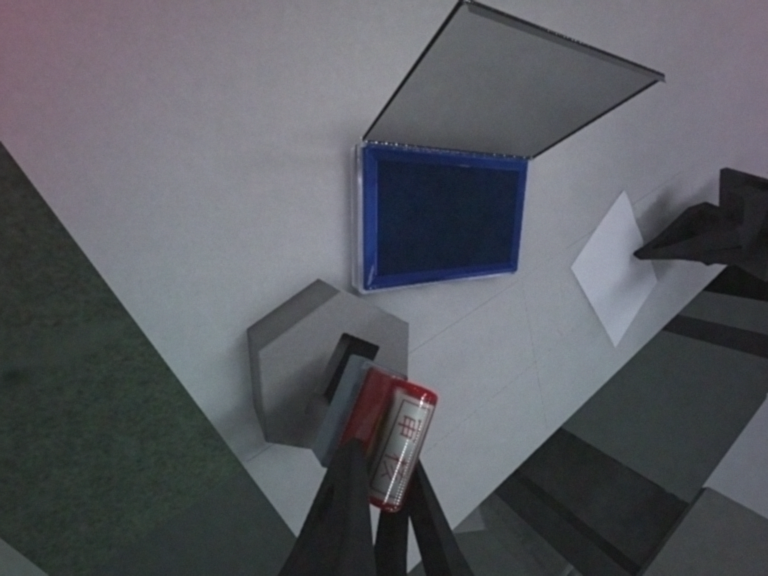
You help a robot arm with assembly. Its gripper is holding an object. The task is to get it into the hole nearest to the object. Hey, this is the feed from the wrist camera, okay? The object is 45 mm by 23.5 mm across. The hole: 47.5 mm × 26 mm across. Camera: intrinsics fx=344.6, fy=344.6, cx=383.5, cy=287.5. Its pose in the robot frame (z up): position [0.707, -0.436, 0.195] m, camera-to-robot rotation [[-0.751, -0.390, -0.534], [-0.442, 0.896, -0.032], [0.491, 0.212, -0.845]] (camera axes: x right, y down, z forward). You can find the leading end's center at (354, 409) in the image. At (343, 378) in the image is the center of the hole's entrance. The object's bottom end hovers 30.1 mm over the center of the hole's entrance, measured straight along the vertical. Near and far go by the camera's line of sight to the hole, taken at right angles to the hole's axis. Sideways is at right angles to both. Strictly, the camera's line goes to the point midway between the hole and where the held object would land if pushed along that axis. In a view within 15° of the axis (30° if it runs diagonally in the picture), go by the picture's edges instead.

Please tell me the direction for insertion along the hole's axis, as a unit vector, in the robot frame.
[0.00, 0.00, -1.00]

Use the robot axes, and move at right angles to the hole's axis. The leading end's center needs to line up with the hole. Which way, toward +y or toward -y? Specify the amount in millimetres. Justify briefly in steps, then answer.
Move to the right ≈ 5.6 mm, along [-0.45, -0.90, 0.00]
Move away from the viewer ≈ 4.5 mm, along [-0.90, 0.45, 0.00]
y: 5.6 × -0.9 + 4.5 × 0.45 = -3.0 mm
Final answer: 3.0 mm -y

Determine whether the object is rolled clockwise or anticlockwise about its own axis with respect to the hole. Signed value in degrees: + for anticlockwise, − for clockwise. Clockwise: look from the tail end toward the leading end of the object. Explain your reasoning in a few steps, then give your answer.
Across its leading end, its midline runs from (334, 458) to (372, 362)
Matched to the hole, that would run from (336, 459) to (371, 362)
So it's rolled about 2° clockwise
Final answer: -2

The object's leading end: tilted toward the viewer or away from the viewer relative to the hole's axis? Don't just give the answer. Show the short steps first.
Leading end at (354, 409)
50 mm back along its center line: (403, 444)
If it were straight, that would be at (416, 484)
The difference has a component of 30.0 px toward the viewer
At about 2.01 px/mm, that's 30.0 / 2.01 = 14.9 mm
Its tail end leans asin(14.9 / 50) = 17° that way, so its leading end points away from the viewer
Final answer: away

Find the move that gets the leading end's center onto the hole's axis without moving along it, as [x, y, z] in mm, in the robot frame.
[-6.5, -3.0, 0.0]

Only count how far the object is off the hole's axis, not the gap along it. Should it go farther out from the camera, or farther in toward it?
Farther out from the camera, 4.5 mm.

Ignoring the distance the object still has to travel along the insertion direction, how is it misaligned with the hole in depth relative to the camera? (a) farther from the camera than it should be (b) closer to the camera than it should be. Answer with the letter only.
b

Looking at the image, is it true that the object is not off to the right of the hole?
Yes

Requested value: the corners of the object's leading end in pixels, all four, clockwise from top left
(351, 353), (393, 371), (357, 465), (310, 451)

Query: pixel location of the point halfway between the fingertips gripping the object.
(376, 449)

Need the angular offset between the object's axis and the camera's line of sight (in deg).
23

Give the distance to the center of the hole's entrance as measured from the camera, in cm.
19.6 cm

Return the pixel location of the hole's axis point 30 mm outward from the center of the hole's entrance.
(368, 406)

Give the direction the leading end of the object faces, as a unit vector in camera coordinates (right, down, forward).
[-0.40, 0.09, 0.91]

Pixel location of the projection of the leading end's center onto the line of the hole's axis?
(368, 406)

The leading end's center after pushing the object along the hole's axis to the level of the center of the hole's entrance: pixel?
(330, 380)

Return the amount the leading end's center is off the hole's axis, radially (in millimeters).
7.2
